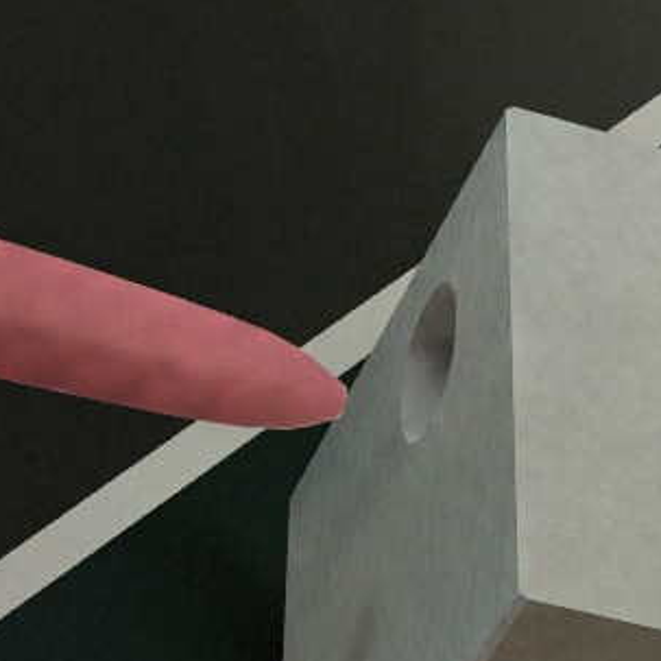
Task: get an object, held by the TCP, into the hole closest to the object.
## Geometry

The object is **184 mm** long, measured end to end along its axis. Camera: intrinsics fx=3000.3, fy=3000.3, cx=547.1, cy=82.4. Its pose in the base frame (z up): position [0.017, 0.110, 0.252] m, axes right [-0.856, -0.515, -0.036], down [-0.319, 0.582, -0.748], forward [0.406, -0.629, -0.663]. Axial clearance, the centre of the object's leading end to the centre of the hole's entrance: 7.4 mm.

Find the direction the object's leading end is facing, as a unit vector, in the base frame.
[-0.76, -0.49, -0.43]
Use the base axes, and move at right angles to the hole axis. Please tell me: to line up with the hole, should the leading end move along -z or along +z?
+z
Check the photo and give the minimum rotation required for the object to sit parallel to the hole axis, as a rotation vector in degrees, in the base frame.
[-1, 1, 1]
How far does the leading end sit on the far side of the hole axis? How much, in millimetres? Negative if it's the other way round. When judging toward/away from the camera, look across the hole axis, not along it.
-3.2
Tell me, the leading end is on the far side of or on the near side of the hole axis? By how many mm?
3.2 mm to the near side
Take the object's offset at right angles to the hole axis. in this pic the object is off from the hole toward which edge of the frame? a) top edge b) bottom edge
b
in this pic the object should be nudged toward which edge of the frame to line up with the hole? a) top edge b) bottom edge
a
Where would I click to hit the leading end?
[342, 402]
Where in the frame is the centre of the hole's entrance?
[428, 361]
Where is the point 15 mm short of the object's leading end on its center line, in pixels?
[174, 357]
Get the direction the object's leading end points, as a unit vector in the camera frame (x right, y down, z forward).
[0.92, 0.28, 0.29]
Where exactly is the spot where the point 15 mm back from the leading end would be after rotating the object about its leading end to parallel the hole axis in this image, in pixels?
[173, 361]
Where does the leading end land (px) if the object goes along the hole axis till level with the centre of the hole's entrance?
[423, 422]
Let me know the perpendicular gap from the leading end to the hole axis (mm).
6.0
